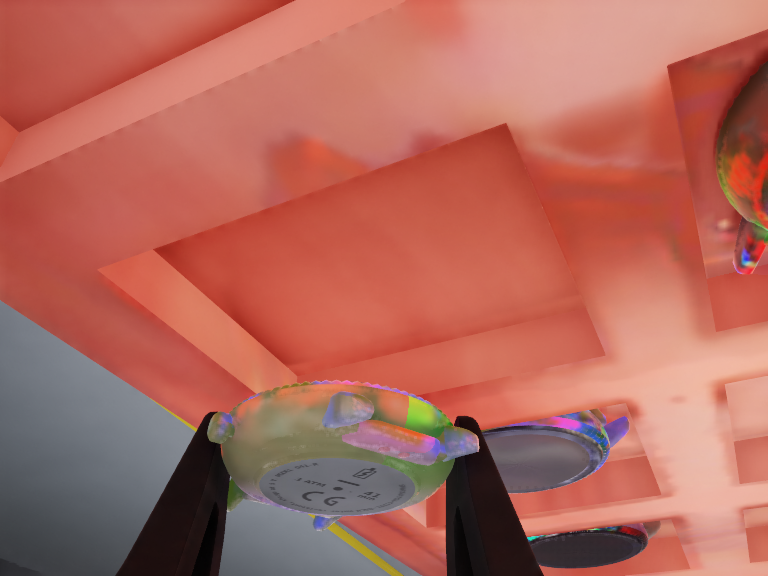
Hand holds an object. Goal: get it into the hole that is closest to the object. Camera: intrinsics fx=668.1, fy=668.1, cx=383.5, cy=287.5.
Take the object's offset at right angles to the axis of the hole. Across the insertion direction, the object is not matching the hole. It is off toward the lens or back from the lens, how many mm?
Back from the lens, 22.1 mm.
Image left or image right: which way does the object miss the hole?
Image left
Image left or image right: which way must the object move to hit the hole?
Image right
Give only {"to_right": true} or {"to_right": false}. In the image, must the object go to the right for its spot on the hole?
{"to_right": true}
